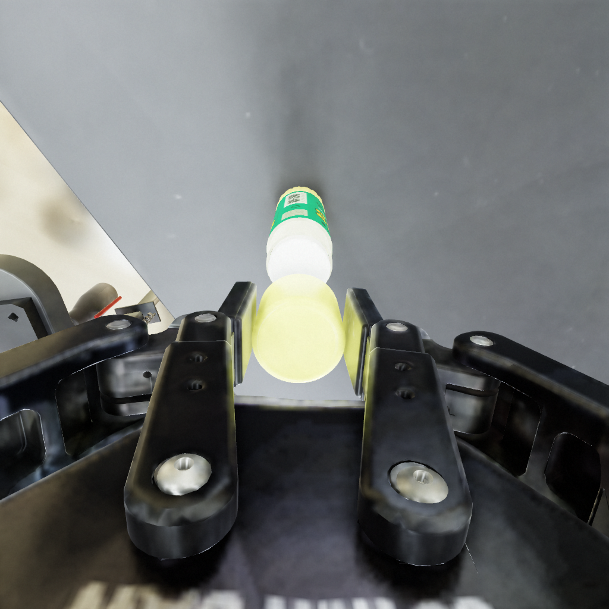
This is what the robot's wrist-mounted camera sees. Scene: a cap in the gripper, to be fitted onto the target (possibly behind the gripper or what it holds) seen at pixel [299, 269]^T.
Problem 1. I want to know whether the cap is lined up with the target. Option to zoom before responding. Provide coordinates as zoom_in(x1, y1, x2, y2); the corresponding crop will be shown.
zoom_in(210, 190, 390, 370)
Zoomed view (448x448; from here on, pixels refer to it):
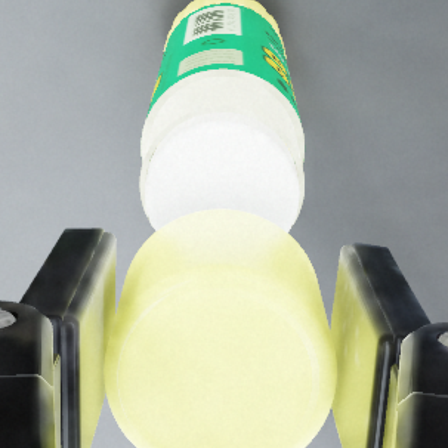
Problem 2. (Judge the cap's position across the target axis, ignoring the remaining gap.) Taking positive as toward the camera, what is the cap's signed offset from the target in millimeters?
-14 mm
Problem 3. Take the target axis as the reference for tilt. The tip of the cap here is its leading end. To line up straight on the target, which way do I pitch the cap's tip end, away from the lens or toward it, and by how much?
Toward the lens, 6.0°
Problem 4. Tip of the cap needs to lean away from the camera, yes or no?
No
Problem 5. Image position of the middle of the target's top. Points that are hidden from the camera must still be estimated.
[222, 197]
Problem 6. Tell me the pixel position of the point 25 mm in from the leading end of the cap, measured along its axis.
[220, 368]
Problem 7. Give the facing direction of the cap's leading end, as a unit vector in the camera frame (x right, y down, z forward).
[-0.01, -0.33, 0.95]
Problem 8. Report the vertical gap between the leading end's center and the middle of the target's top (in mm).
10 mm
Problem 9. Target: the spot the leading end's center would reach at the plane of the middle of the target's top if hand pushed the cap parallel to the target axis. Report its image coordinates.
[221, 278]
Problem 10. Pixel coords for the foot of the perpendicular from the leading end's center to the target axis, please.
[222, 219]
